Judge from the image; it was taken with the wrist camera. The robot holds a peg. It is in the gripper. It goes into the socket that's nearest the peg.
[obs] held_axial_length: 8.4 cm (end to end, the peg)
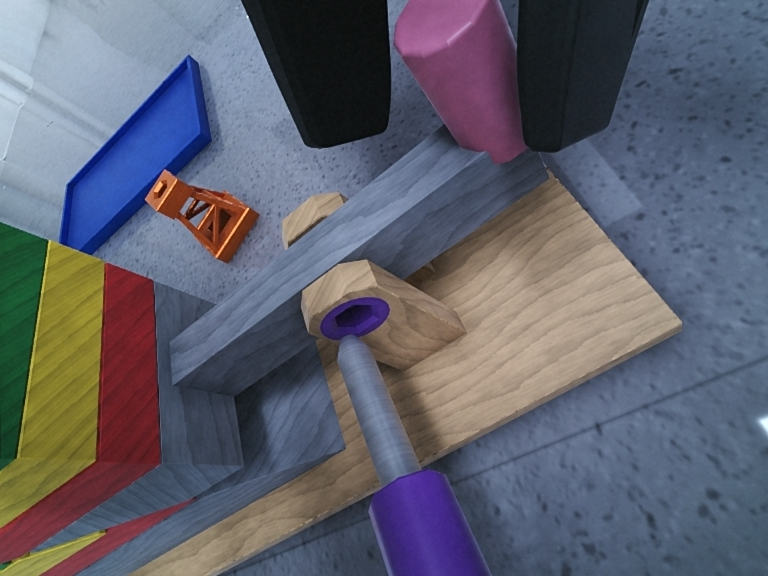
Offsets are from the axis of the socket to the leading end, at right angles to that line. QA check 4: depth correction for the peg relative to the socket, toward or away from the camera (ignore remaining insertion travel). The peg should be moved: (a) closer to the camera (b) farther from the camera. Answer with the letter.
a

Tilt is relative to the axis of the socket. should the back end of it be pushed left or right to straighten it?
left

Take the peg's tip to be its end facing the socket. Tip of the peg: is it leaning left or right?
Left.

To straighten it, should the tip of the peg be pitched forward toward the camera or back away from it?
The tip should be pitched forward toward the camera.

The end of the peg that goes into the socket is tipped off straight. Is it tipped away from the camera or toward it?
away

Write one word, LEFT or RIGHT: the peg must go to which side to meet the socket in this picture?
RIGHT

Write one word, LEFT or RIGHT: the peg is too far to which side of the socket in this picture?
LEFT

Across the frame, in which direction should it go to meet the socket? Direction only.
right
